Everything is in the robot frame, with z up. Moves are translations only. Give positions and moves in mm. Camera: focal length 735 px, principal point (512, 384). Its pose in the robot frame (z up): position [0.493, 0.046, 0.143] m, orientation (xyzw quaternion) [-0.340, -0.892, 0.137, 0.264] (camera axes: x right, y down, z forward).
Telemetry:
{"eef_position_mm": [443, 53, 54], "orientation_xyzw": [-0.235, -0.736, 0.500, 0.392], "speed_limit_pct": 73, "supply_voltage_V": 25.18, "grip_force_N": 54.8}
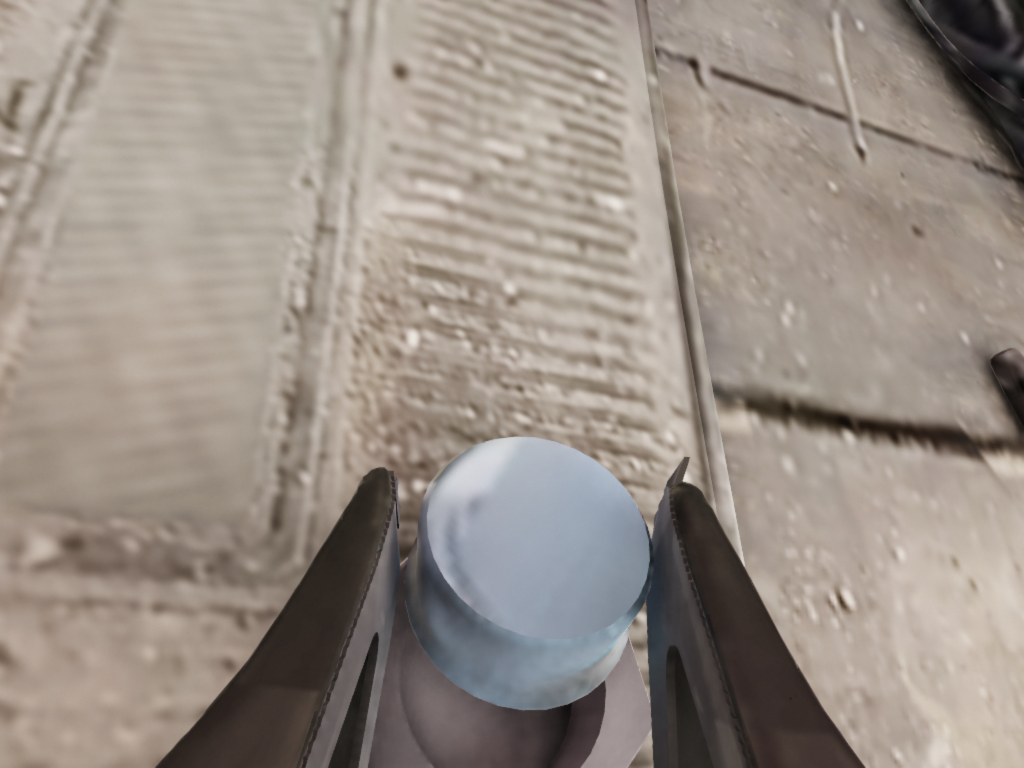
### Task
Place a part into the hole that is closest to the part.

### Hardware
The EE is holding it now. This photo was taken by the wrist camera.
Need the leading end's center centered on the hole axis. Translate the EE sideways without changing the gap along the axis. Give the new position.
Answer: [448, 63, 54]
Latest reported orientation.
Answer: [-0.235, -0.736, 0.500, 0.392]
